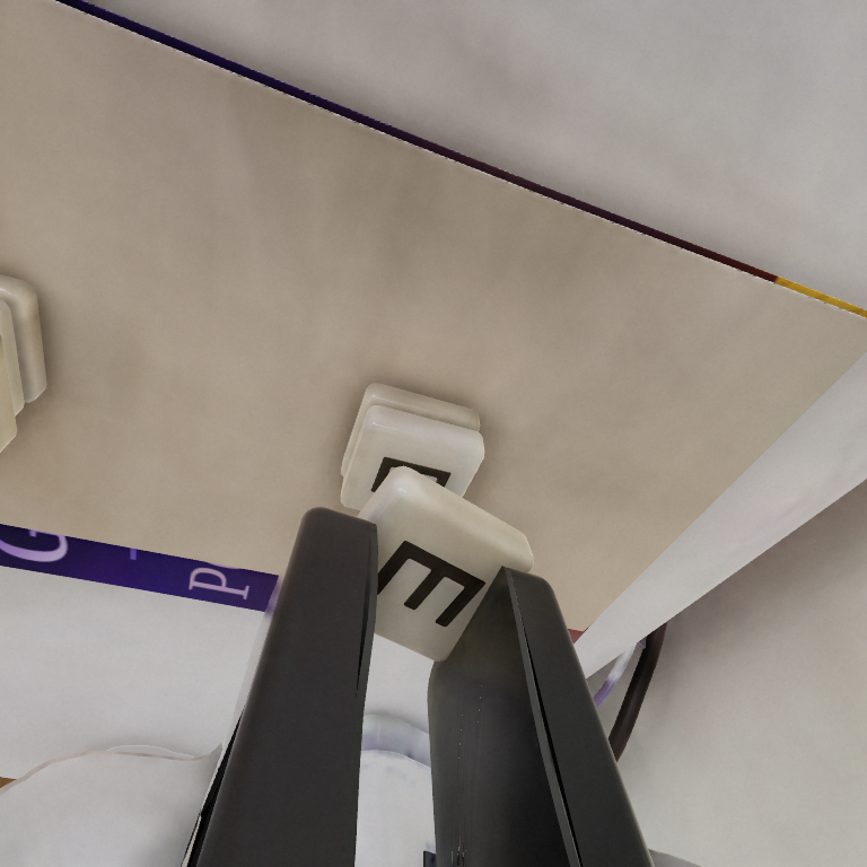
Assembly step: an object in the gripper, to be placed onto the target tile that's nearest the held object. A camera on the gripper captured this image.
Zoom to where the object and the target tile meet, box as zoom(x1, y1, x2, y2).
zoom(170, 230, 600, 660)
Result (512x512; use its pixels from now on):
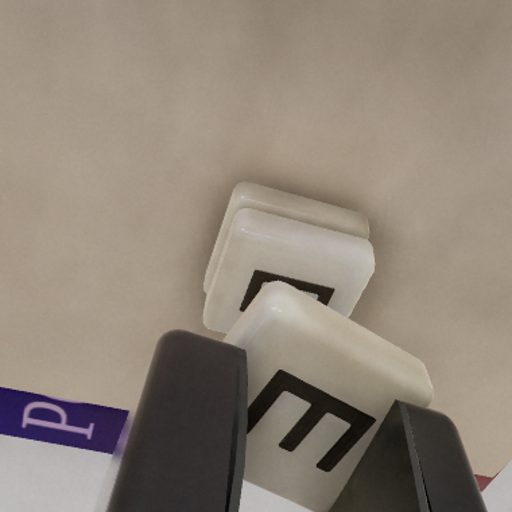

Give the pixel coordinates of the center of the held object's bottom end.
(298, 388)

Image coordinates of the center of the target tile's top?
(285, 299)

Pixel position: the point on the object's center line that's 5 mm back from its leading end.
(301, 422)

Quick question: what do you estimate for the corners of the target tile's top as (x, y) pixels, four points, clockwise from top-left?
(234, 227), (381, 265), (328, 359), (198, 331)

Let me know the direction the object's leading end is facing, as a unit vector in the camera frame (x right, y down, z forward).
[-0.06, -0.43, 0.90]

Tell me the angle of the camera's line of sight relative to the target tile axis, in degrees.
44°

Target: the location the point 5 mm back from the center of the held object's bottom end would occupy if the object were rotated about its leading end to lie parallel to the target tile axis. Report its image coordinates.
(299, 430)

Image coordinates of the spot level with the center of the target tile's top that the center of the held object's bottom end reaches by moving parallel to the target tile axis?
(298, 256)

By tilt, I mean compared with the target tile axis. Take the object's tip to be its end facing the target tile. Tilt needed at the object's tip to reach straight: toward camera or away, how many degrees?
Toward, 14°

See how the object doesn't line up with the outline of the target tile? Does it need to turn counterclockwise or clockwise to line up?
counterclockwise

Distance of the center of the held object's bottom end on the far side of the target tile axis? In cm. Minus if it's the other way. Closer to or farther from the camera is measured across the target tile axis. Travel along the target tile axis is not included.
-0.8

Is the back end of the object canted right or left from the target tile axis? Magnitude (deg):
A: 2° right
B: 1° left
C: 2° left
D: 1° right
A

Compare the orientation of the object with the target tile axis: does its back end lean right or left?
Right

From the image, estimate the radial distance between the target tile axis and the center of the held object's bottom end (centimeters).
0.8 cm
